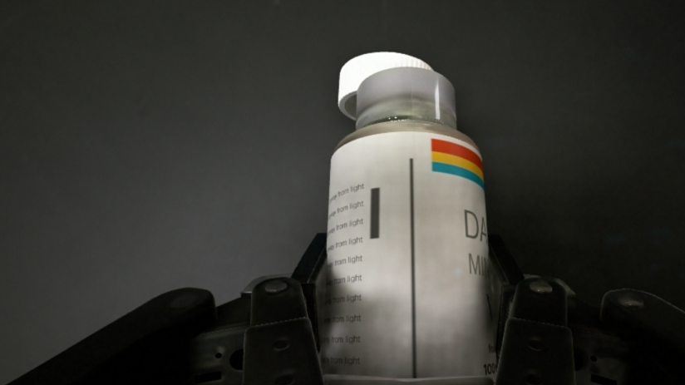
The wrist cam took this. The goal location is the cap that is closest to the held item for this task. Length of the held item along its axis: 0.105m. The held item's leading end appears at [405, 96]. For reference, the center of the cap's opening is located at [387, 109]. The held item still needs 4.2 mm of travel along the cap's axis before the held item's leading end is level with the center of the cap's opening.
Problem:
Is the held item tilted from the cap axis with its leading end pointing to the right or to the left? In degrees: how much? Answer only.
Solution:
2 degrees left
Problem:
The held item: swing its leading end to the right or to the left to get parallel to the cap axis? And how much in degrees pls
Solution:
2 degrees right
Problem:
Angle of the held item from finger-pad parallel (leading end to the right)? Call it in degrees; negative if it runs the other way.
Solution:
-1
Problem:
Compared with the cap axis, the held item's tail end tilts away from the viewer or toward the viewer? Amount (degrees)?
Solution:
7 degrees toward
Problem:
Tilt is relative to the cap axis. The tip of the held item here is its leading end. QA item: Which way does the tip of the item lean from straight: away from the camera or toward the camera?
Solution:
The tip leans 7° away from the camera.
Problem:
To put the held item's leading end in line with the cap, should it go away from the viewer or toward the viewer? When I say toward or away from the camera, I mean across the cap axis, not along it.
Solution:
away
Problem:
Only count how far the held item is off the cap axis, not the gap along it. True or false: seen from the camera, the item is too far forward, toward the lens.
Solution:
True
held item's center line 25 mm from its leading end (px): [406, 161]
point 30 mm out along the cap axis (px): [385, 180]
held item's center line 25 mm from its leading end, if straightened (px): [404, 163]
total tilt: 7 degrees
